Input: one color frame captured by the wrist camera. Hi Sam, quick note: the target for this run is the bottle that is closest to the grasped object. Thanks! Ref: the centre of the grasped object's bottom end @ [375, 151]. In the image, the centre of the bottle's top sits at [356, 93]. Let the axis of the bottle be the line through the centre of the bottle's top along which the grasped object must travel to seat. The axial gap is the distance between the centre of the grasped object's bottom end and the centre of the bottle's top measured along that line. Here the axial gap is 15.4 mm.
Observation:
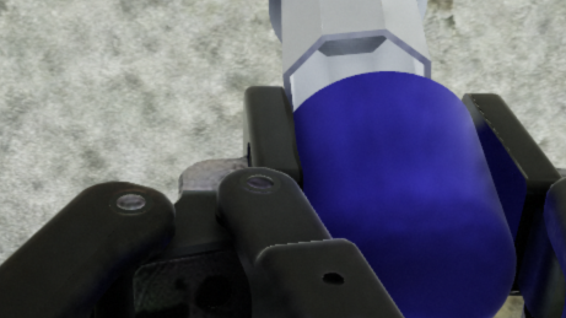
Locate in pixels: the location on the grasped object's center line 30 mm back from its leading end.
[400, 273]

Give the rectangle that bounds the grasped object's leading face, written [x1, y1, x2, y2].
[277, 71, 475, 221]

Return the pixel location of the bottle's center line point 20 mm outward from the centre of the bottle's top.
[365, 159]

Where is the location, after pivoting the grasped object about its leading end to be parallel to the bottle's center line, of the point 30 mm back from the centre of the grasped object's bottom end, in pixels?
[393, 273]

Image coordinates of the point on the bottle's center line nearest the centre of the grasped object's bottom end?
[363, 142]

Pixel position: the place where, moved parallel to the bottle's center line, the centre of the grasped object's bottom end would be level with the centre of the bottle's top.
[368, 101]

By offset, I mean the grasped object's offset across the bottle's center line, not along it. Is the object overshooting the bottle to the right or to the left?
right

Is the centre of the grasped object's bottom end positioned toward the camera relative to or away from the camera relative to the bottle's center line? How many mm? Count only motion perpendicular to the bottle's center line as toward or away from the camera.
Away, 2 mm

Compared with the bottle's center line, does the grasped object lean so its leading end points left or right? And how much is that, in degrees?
Left, 2 degrees

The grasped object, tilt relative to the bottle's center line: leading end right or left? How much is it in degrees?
Left, 2 degrees

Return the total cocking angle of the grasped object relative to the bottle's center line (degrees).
2 degrees
